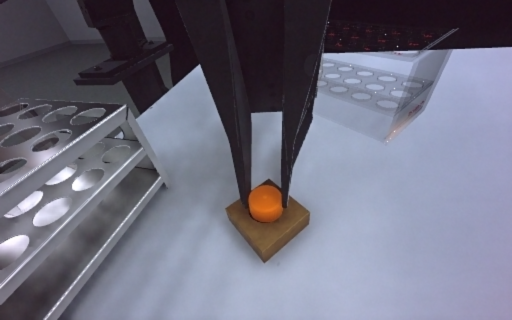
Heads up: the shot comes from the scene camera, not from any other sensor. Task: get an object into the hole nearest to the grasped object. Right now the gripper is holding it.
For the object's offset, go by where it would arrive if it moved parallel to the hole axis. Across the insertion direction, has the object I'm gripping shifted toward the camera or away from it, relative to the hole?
It has shifted toward the camera.
